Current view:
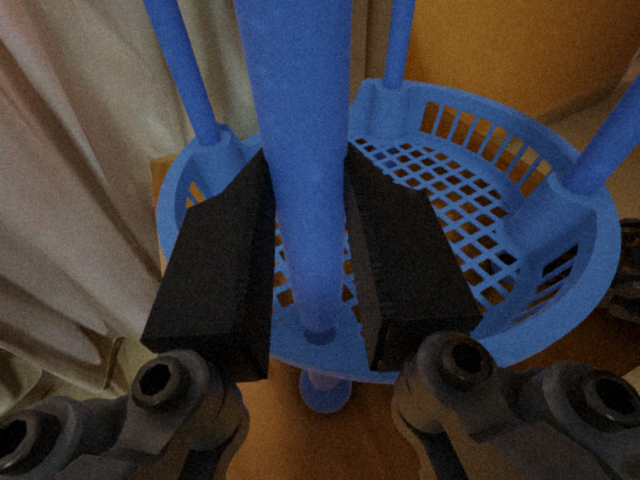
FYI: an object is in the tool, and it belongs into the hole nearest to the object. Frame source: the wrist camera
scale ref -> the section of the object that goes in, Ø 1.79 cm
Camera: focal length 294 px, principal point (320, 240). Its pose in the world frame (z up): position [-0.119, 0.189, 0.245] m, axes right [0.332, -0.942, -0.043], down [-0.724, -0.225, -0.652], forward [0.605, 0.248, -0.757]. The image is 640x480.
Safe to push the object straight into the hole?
Yes. It's lined up and straight, so slide it straight in.
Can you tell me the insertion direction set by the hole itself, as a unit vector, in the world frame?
[0.00, 0.00, -1.00]
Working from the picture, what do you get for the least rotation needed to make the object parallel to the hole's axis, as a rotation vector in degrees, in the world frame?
[0, -1, 0]
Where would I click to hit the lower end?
(319, 315)
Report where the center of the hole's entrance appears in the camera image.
(319, 327)
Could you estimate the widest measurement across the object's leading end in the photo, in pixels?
38 px
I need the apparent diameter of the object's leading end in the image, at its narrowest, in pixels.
34 px
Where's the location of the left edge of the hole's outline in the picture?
(301, 329)
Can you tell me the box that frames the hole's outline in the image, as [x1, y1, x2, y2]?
[301, 310, 338, 345]
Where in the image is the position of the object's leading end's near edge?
(321, 333)
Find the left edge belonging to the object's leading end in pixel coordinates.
(300, 317)
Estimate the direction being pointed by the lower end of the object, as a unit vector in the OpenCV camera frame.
[0.04, 0.67, 0.74]
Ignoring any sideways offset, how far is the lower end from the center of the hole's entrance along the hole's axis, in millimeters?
12.2 mm
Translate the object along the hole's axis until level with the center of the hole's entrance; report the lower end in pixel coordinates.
(320, 326)
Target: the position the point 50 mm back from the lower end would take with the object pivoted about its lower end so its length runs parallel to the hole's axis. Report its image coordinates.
(312, 250)
